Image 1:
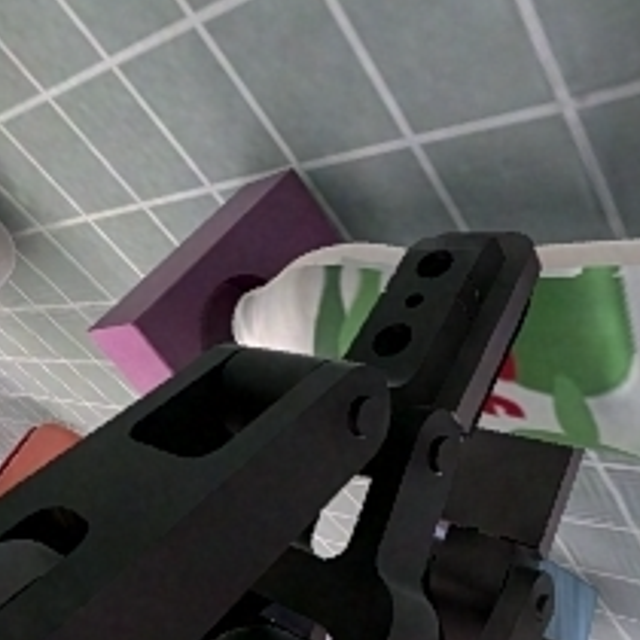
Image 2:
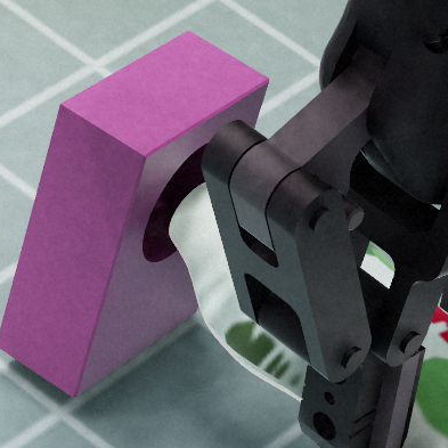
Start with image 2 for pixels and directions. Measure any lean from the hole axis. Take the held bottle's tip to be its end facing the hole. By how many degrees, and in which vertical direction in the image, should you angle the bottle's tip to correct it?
7° down
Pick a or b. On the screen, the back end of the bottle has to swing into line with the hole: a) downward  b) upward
b
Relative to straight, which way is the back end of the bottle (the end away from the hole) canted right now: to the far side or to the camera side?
Camera side
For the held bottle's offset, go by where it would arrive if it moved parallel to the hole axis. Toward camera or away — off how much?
3 mm away from the camera.
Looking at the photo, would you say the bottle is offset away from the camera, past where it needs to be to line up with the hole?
Yes
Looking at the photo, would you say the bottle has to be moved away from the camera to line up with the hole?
No
